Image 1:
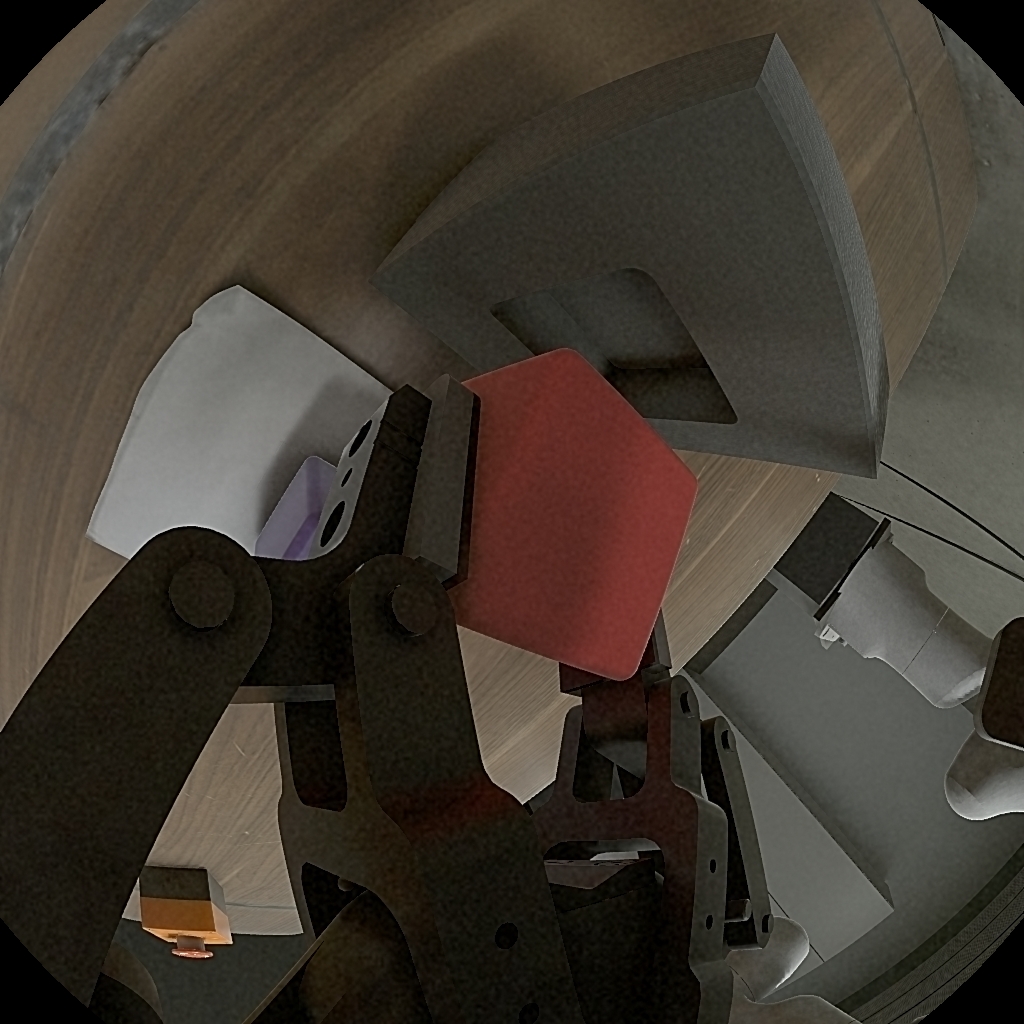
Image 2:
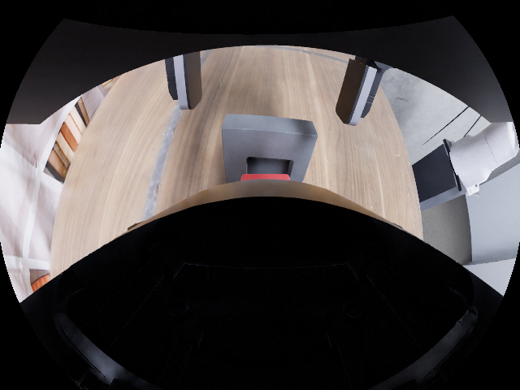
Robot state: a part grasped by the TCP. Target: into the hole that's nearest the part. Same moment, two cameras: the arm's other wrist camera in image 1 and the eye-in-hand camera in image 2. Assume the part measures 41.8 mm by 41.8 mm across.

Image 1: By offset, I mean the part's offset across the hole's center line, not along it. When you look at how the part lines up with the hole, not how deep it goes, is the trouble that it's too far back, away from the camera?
No

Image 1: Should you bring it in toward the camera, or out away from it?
Out away from it

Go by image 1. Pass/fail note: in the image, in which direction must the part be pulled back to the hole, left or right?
Right

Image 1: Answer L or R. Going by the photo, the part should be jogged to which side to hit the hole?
R

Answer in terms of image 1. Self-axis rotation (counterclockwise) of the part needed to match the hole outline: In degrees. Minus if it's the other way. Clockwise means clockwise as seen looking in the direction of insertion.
-5

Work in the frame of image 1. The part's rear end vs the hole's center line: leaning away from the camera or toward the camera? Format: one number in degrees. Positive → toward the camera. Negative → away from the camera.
5

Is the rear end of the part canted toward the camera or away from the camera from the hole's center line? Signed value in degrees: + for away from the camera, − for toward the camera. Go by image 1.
-5

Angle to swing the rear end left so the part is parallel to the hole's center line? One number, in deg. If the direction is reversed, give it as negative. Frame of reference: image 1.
4

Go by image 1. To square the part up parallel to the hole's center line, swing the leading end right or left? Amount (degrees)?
right, 4 degrees
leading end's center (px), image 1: [567, 427]
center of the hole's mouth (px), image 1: [612, 360]
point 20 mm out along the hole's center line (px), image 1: [575, 436]
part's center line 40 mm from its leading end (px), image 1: [487, 618]
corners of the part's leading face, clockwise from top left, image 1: [439, 386], [572, 337], [703, 477], [563, 477]
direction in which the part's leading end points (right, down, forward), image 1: [0.39, -0.90, 0.22]
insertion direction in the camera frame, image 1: [0.45, -0.88, 0.14]
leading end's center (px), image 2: [265, 189]
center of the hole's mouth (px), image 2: [268, 175]
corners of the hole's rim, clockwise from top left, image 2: [246, 156], [294, 160], [286, 191], [245, 188]
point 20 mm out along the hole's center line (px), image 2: [268, 190]
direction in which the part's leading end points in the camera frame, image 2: [0.02, -0.71, 0.71]
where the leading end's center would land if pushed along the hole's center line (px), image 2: [265, 175]
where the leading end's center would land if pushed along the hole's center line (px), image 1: [605, 351]
